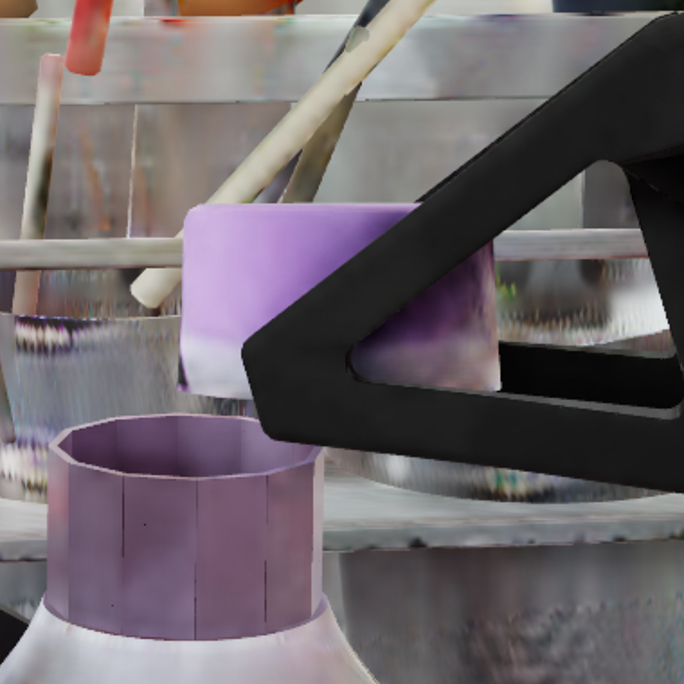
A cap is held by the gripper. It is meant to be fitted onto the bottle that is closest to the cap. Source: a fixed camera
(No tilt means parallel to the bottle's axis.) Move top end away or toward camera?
toward

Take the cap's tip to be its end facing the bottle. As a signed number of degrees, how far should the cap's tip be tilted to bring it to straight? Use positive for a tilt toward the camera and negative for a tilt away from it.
-9°

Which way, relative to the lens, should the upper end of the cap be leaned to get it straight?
Toward the lens

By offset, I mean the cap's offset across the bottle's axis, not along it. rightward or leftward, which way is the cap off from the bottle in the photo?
rightward

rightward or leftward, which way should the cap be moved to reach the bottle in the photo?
leftward

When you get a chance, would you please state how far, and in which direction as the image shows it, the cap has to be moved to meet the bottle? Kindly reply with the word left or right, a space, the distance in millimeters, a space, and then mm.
left 23.0 mm

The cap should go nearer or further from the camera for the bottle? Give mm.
Further, 6.9 mm.

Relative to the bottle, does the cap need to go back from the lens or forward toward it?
Back from the lens, 6.9 mm.

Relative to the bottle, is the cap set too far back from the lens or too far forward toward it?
Too far forward toward the lens, 6.9 mm.
